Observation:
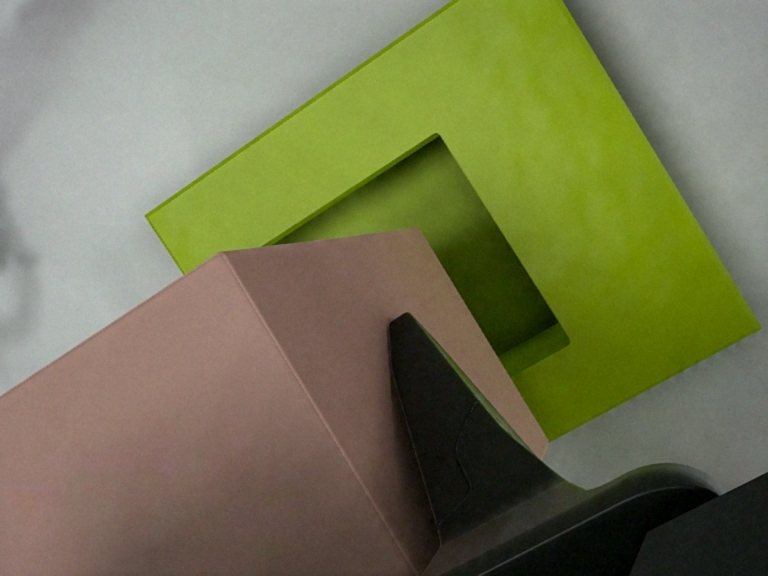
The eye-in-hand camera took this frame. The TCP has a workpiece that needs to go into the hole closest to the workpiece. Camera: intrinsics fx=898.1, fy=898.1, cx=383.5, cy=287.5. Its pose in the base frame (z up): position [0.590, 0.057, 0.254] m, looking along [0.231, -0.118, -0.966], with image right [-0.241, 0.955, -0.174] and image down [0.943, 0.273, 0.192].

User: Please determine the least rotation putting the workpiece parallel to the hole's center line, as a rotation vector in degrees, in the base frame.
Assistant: [-7, 4, 0]
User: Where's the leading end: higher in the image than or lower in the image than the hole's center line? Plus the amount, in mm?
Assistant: Lower, 20.1 mm
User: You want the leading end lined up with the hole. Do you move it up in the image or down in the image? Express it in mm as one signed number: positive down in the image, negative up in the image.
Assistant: -20.1
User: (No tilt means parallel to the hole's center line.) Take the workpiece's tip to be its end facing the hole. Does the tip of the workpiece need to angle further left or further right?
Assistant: Further left
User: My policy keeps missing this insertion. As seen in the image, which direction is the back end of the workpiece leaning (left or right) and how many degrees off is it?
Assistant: Left, 6 degrees
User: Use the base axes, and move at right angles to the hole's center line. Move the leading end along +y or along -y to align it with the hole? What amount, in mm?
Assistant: -y, 1.9 mm
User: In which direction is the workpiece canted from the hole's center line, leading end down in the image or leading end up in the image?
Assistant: Down
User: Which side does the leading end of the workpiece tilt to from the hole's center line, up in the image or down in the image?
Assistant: Down
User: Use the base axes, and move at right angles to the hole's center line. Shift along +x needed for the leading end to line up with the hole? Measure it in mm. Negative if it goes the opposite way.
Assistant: -20.3
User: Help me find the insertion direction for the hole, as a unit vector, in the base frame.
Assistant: [0.00, 0.00, -1.00]
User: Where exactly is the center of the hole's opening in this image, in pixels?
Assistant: (398, 302)
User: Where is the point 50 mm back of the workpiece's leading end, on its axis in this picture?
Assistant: (304, 448)
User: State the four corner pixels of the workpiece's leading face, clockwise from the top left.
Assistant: (221, 350), (419, 224), (550, 442), (339, 553)
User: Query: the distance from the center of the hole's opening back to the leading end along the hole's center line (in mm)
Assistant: 11.4 mm
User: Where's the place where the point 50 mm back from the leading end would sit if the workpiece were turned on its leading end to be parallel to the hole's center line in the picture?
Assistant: (330, 476)
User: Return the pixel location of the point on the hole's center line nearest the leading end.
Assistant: (391, 312)
